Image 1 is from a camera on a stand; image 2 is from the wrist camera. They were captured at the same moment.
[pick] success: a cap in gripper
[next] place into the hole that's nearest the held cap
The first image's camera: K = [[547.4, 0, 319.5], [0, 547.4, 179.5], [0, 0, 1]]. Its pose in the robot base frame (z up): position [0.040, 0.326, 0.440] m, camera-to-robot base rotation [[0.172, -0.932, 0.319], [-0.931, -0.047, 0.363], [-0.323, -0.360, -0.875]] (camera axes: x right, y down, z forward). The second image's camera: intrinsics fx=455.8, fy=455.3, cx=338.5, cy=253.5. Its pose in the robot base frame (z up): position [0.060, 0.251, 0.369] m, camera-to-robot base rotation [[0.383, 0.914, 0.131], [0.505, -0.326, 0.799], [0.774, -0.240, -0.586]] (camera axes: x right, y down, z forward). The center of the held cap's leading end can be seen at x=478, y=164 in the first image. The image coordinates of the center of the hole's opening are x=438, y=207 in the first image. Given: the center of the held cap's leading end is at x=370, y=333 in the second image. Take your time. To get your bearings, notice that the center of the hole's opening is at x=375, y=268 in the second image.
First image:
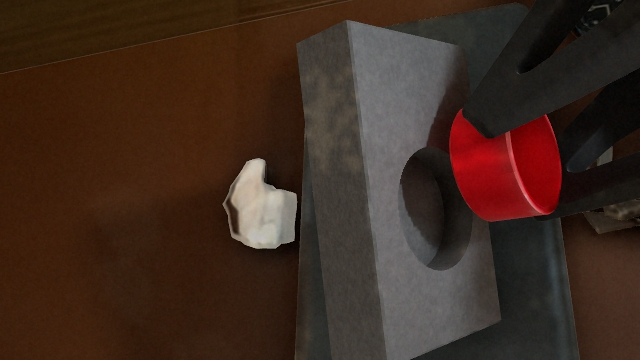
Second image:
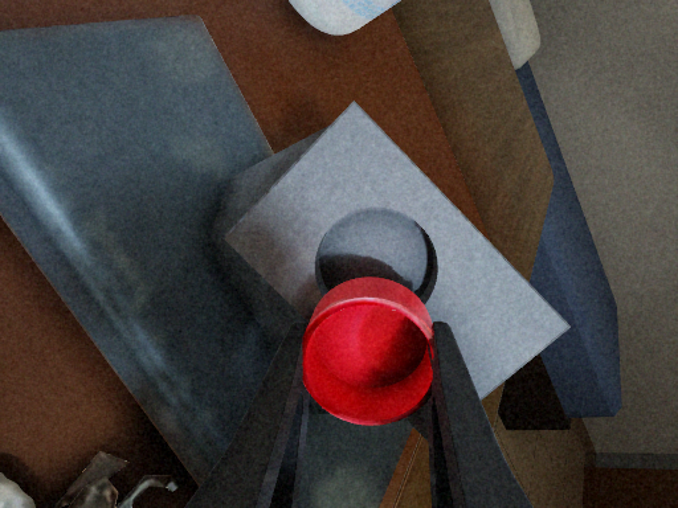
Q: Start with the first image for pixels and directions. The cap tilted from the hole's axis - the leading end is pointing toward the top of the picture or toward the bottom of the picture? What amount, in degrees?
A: down, 3.5 deg

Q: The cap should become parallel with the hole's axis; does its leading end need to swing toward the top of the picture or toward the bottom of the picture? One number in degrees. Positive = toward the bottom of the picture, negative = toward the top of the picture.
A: -3.5

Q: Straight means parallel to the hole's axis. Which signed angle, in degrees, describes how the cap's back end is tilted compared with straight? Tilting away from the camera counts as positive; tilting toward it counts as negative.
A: +4.6°

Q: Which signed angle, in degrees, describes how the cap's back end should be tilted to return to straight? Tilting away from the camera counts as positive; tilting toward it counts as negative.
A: -4.6°

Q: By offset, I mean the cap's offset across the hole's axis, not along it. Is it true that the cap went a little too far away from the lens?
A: Yes
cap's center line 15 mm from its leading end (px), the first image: x=534, y=151
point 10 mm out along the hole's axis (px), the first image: x=472, y=204
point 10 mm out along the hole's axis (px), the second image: x=375, y=277
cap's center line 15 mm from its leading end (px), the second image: x=368, y=364
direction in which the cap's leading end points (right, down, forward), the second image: [0.10, -0.27, 0.96]
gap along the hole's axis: 6.3 mm
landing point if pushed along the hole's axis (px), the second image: x=371, y=325
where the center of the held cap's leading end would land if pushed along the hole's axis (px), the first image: x=458, y=167

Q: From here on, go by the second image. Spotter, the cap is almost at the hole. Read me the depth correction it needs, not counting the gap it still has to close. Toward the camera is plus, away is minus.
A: +15.3 mm

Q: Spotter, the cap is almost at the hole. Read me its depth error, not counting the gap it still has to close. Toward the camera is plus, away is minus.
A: -15.3 mm
